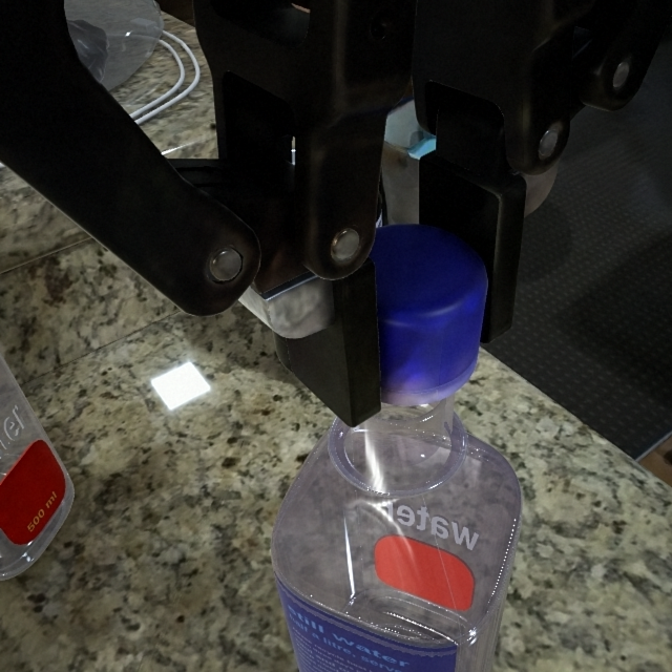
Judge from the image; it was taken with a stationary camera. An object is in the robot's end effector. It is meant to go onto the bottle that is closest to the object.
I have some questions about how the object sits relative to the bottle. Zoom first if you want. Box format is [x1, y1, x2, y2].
[280, 220, 550, 490]
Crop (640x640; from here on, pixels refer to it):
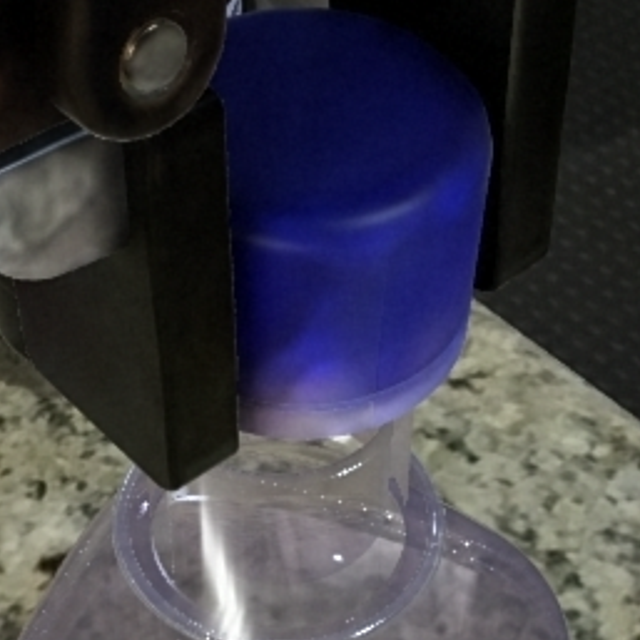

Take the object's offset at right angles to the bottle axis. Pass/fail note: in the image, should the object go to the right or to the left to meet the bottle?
To the left

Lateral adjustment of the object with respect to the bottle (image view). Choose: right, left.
Left
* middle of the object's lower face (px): (293, 306)

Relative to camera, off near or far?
Far
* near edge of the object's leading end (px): (294, 442)
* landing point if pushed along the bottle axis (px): (293, 363)

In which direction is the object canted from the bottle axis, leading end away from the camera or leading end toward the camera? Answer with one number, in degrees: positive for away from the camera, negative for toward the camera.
4

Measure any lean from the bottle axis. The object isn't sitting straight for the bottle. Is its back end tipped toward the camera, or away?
Toward
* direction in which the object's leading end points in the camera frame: [0.04, 0.69, 0.72]
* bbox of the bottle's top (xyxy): [138, 289, 414, 489]
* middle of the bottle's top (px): (275, 382)

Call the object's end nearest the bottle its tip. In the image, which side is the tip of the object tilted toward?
Left

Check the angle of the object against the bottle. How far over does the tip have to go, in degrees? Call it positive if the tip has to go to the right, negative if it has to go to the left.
+2°
